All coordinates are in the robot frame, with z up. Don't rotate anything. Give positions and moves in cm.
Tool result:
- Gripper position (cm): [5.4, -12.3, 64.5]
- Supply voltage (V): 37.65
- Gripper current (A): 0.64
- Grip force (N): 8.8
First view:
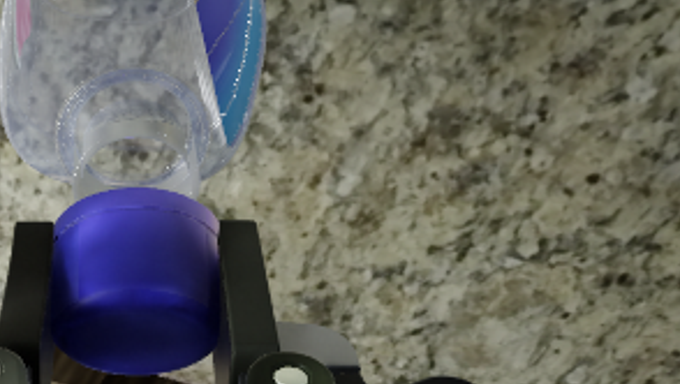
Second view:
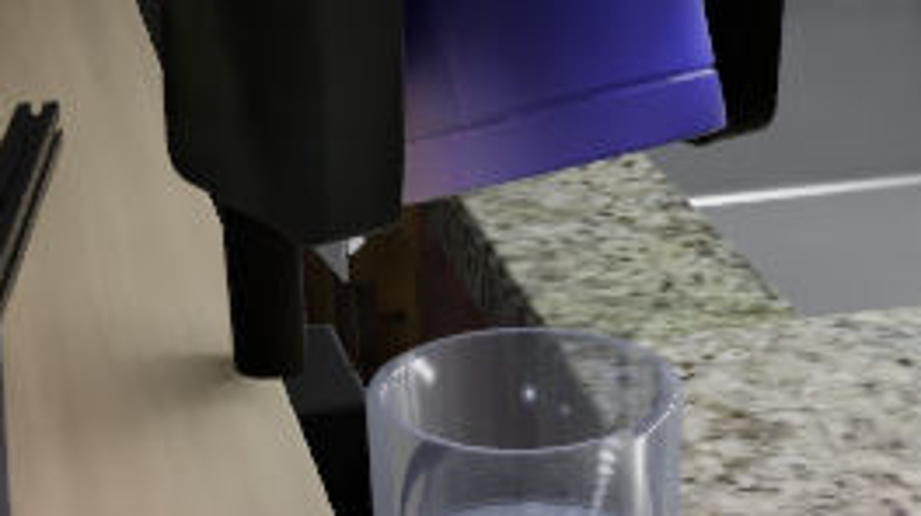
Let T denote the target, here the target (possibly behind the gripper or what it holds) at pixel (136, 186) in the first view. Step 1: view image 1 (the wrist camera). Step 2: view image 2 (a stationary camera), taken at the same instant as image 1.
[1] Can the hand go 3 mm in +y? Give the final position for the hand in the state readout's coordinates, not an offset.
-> [5.4, -12.0, 64.5]
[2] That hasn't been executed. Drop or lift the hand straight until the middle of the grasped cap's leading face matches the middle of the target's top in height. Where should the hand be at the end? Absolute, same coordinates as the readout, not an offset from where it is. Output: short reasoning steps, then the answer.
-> Now at [5.4, -12.3, 64.5]
Move by [0.0, 0.0, -1.7]
x: 5.4 + 0.0 = 5.4
y: -12.3 + 0.0 = -12.3
z: 64.5 - 1.7 = 62.8
Answer: [5.4, -12.3, 62.8]
